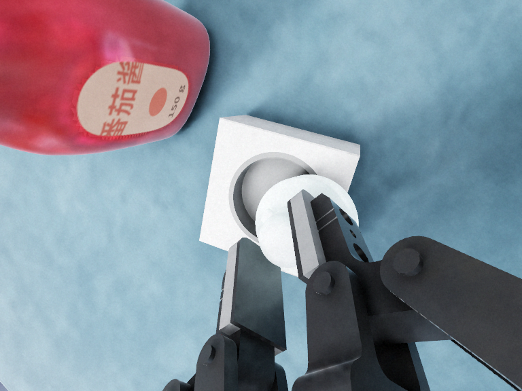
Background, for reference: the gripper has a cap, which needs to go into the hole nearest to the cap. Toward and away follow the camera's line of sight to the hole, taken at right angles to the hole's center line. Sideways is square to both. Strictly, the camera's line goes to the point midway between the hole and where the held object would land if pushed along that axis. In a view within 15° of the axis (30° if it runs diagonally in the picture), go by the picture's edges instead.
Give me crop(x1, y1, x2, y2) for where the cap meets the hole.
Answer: crop(150, 90, 450, 390)
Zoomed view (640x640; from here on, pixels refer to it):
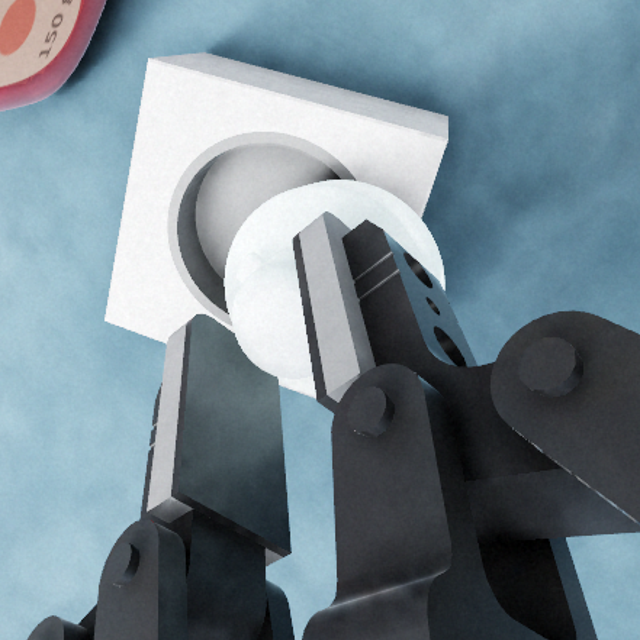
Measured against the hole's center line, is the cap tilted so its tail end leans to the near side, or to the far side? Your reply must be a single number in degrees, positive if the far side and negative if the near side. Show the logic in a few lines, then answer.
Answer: Leading end at [342, 278]
30 mm back along its center line: [293, 316]
If it were straight, that would be at [316, 340]
The difference has a component of 7.5 px to the near side
At about 5.23 px/mm, that's 7.5 / 5.23 = 1.4 mm
Its tail end leans asin(1.4 / 30) = 3° that way, so its leading end points to the far side
Answer: -3
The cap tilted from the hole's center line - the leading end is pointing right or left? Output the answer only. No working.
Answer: Right
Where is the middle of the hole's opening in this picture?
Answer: [267, 239]
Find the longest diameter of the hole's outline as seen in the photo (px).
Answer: 194 px
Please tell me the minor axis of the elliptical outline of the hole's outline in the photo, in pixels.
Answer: 178 px
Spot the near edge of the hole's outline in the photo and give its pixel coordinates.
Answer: [315, 157]
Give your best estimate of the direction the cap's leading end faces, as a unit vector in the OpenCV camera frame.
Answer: [0.42, -0.14, 0.90]
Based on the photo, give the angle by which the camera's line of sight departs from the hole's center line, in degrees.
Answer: 23 degrees
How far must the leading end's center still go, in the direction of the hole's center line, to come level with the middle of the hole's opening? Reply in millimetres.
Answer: 5.9 mm
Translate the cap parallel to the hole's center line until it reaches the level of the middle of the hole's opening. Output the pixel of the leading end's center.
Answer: [346, 268]
